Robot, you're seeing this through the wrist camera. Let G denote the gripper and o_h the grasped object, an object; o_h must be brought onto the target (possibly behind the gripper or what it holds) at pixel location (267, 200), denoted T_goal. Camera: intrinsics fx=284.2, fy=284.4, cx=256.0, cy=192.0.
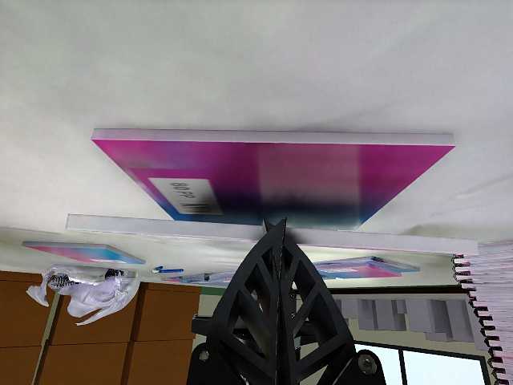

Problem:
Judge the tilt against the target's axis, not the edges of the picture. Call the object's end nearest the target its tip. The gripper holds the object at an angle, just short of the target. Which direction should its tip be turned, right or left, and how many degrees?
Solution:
Left, 2 degrees
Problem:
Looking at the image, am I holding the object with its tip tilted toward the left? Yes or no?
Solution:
No
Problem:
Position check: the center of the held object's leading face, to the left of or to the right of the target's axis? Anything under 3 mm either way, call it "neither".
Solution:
neither
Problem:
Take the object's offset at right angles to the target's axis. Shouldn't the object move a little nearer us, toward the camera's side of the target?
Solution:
No
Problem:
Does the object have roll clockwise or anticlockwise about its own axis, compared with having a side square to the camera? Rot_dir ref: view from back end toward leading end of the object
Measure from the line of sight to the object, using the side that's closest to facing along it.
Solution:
clockwise
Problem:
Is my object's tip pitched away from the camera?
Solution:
No.
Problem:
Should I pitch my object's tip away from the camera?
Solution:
Yes.
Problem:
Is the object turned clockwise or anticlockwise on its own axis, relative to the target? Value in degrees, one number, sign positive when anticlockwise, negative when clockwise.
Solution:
-2
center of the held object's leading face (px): (265, 233)
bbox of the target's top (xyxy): [89, 139, 457, 230]
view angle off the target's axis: 70°
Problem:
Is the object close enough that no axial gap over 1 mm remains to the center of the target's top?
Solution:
no
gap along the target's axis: 29 mm
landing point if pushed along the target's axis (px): (266, 197)
